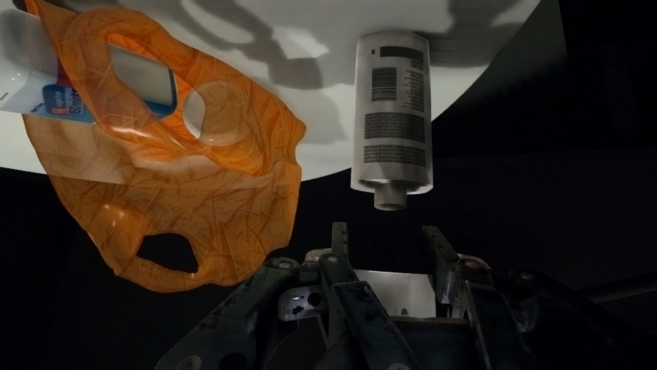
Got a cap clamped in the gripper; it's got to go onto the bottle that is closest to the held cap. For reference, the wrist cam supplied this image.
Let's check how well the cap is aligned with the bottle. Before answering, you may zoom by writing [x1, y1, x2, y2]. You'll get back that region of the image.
[270, 150, 460, 340]
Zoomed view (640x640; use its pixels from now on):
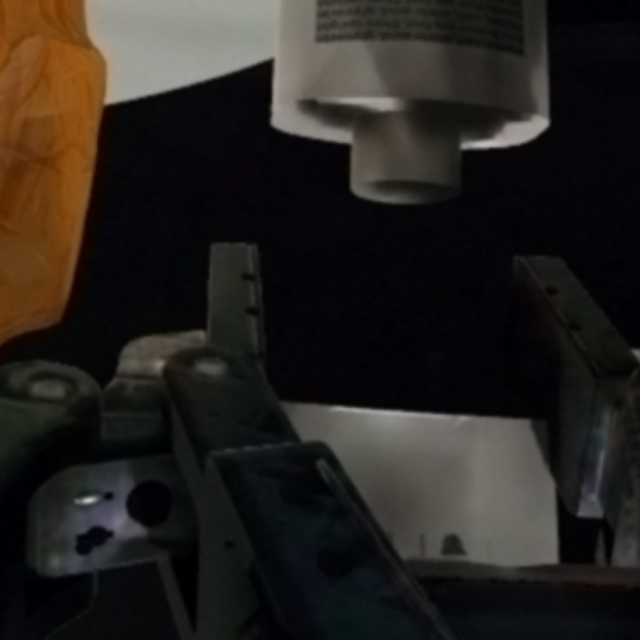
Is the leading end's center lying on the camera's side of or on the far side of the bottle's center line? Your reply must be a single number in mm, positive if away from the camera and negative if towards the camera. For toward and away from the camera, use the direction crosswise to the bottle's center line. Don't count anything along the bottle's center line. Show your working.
Leading end at x=389, y=409, bottle at x=405, y=192
Gap along the axis ≈ 34.9 mm
Pushed straight on, it lands at x=392, y=179
Its miss has a component of 12.7 px towards the camera
Scale that way ≈ 1.35 px/mm
Offset = 12.7 / 1.35 = 9.4 mm
Answer: -9.4
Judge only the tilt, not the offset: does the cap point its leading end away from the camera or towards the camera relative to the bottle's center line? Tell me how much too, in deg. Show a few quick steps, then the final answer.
If it were straight, the cap would be seen about 89° from end-on
It's seen about 90° from end-on
Its rear end leans 90 - 89 = 1° away from the camera, so its leading end points towards the camera
Answer: 1° towards
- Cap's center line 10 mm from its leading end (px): x=388, y=480
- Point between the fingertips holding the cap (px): x=377, y=303
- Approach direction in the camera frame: [0.06, -0.96, 0.27]
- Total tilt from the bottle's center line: 0°
